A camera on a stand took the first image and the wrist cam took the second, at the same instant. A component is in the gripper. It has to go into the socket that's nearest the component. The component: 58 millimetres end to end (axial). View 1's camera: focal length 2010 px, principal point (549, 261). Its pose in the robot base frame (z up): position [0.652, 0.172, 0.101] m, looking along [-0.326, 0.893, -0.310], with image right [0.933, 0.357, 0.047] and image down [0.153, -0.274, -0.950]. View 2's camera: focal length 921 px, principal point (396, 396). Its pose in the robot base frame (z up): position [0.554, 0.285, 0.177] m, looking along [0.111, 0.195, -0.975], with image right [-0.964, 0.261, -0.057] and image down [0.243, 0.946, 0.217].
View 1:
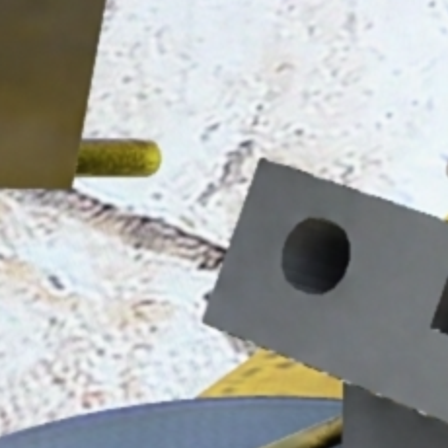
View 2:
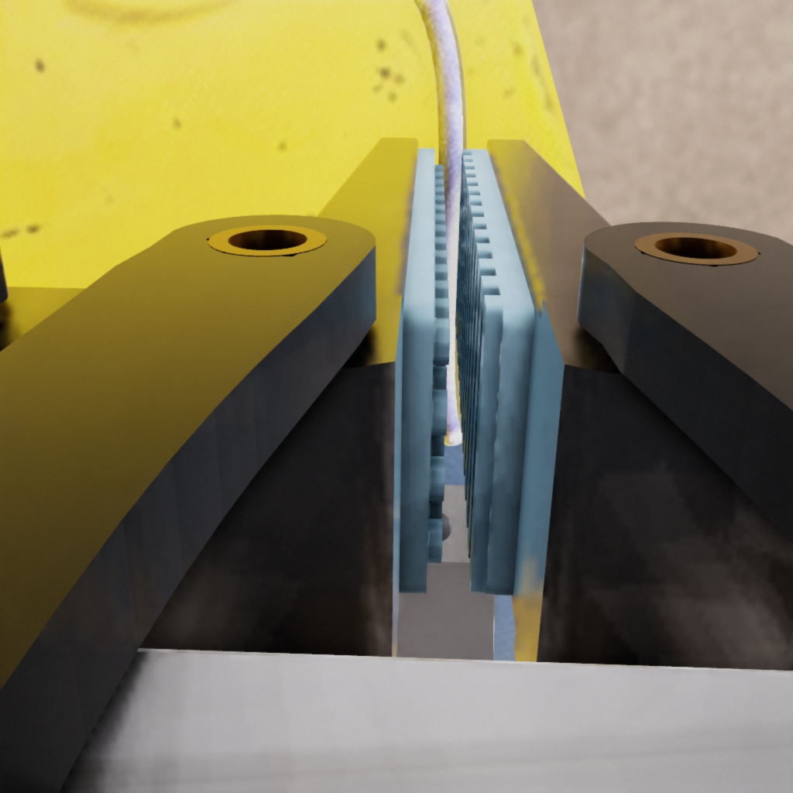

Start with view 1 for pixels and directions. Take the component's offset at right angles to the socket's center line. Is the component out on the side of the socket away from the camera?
Yes
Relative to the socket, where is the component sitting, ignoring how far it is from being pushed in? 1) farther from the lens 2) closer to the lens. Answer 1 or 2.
1
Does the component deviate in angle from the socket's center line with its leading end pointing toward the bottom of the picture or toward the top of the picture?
up
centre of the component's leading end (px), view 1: (151, 158)
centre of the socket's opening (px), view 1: (315, 255)
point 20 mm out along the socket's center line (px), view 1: (177, 212)
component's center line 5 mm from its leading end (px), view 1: (109, 156)
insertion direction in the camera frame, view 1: [0.49, 0.18, 0.85]
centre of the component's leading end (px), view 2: (452, 442)
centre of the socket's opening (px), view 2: (426, 527)
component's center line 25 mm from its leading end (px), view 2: (450, 268)
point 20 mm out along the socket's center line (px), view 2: (421, 427)
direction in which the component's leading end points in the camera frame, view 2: [0.04, 0.90, 0.42]
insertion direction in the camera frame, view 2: [0.06, 0.80, 0.60]
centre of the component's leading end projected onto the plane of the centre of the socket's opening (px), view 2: (455, 545)
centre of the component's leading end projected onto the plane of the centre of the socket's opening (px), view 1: (291, 206)
